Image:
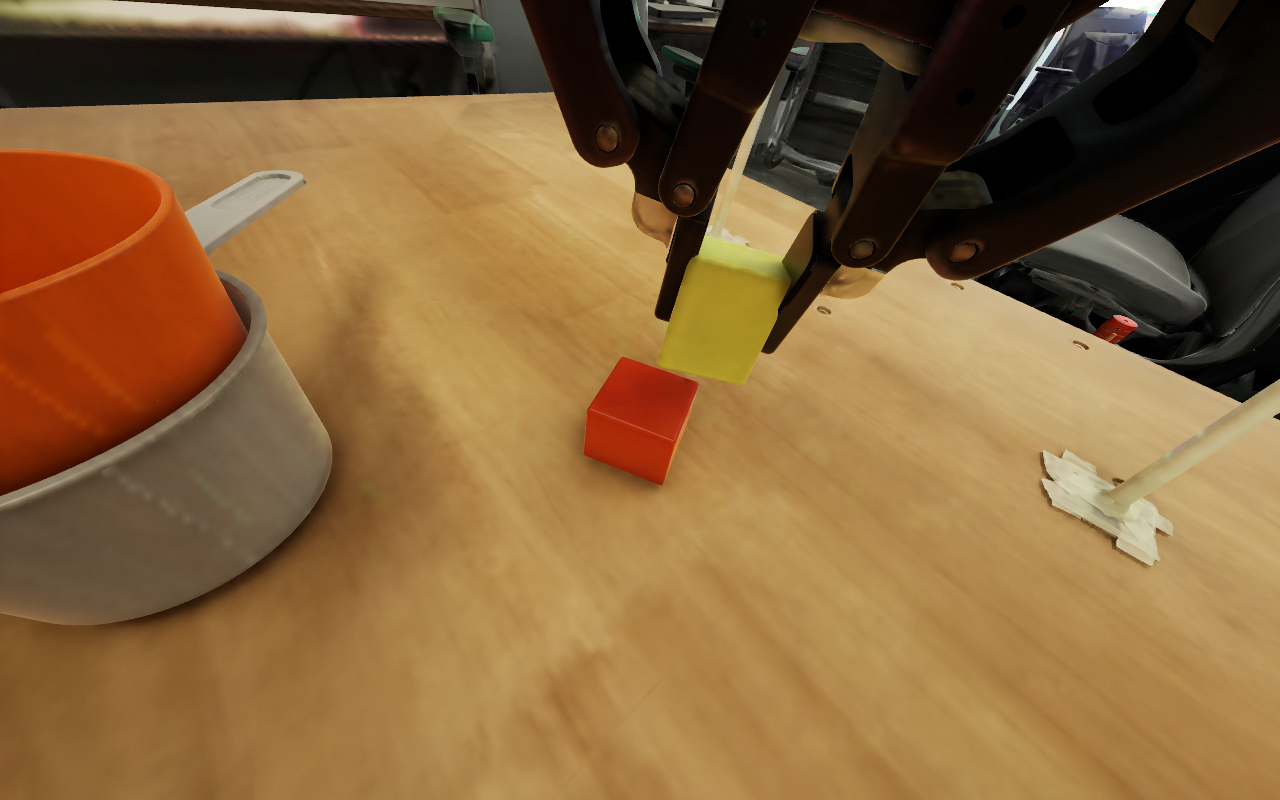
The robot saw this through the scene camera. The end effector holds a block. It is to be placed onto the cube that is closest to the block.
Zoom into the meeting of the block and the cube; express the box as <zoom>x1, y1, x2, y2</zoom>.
<zoom>490, 170, 840, 520</zoom>
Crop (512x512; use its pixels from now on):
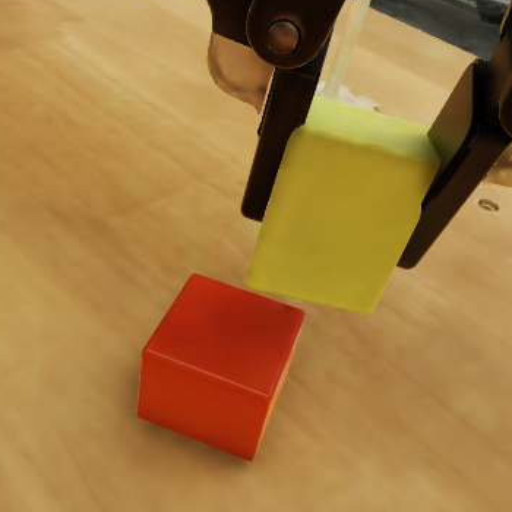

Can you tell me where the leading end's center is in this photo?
[310, 273]

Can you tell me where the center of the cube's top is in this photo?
[228, 328]

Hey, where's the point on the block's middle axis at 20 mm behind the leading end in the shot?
[342, 192]

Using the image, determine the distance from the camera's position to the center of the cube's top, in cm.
14.5 cm

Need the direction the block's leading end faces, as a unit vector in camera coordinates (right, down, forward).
[-0.25, 0.79, 0.57]

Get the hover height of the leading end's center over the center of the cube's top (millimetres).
19

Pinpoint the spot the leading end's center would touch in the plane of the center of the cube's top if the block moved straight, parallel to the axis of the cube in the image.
[293, 329]

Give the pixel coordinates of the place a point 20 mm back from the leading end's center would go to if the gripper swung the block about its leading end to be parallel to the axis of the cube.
[333, 199]

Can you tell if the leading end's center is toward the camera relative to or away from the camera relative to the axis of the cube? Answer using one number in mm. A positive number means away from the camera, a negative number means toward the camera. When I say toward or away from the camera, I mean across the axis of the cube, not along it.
+5

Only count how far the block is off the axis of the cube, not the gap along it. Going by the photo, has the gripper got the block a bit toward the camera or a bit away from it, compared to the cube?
A bit away from the camera, 5 mm.

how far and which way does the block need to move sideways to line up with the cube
16 mm left

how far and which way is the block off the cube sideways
16 mm right

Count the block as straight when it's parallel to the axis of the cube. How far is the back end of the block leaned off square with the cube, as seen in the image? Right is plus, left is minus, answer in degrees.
5°

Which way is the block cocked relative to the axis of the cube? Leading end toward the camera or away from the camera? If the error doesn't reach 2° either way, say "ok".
Toward

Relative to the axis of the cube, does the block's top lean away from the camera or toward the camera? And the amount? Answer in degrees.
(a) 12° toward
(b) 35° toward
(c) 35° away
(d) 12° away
d
